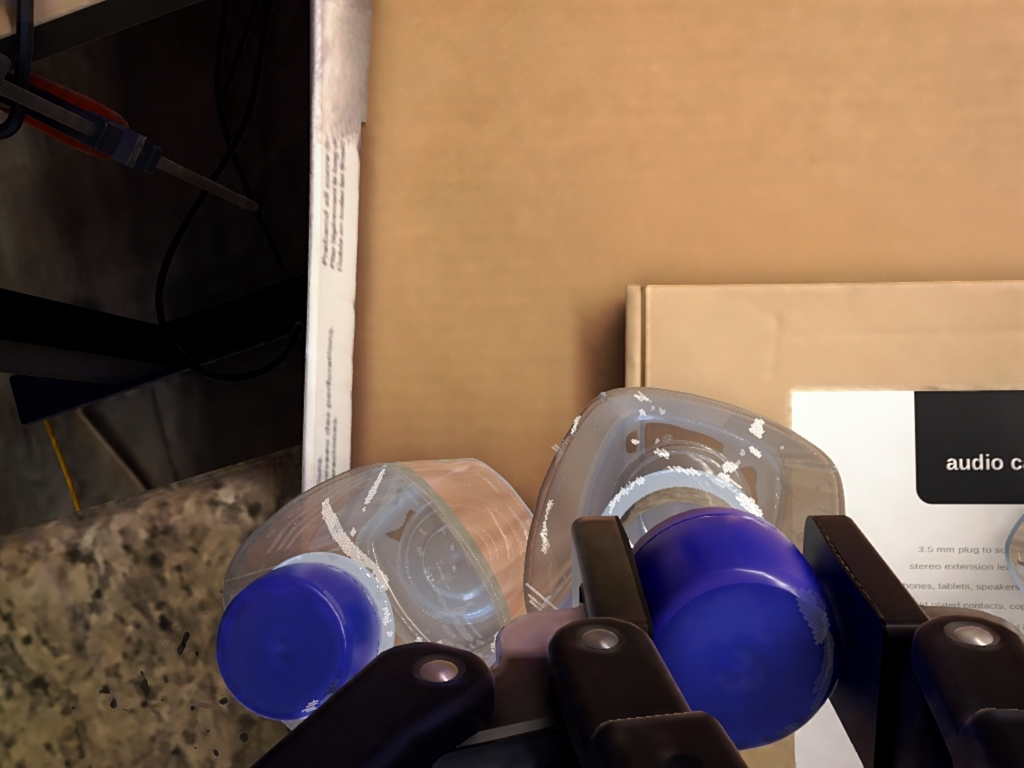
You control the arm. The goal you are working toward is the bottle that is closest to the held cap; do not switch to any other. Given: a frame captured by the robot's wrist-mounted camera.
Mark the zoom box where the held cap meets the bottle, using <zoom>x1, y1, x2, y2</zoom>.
<zoom>500, 428, 840, 768</zoom>
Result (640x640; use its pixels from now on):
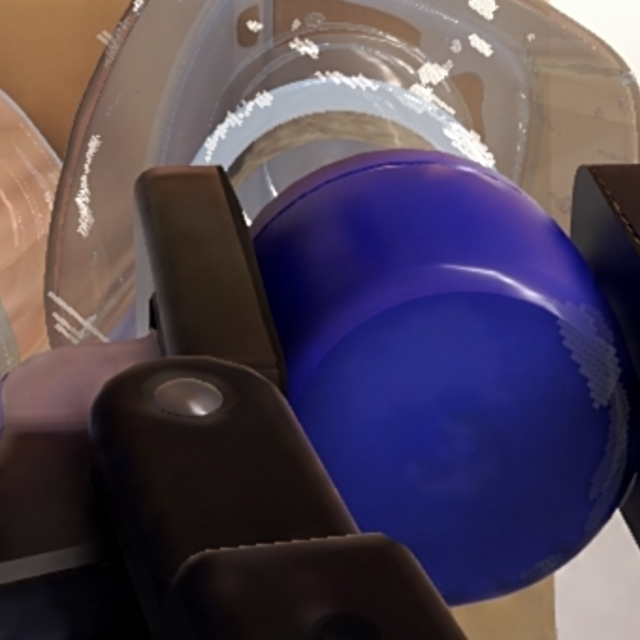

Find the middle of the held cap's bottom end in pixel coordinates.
(392, 311)

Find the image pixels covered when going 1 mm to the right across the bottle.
11.5

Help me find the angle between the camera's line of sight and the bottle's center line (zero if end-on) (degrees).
6°

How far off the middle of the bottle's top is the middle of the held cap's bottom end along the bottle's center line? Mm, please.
Unclear from nearly end-on: roughly 7 to 26 mm. A look from the side would settle it.

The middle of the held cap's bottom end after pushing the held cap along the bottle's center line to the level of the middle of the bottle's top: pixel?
(387, 293)

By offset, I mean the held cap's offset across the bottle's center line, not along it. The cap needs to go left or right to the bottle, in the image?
Left

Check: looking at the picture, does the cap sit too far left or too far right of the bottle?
Too far right

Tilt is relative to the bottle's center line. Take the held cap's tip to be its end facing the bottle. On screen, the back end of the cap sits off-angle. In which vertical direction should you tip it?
Up

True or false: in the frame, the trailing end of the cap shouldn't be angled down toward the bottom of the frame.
True

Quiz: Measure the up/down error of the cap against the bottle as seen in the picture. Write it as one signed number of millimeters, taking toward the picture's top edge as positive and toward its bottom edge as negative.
-2.0 mm

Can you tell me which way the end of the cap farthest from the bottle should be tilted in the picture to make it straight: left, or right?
Left

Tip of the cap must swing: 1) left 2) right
2
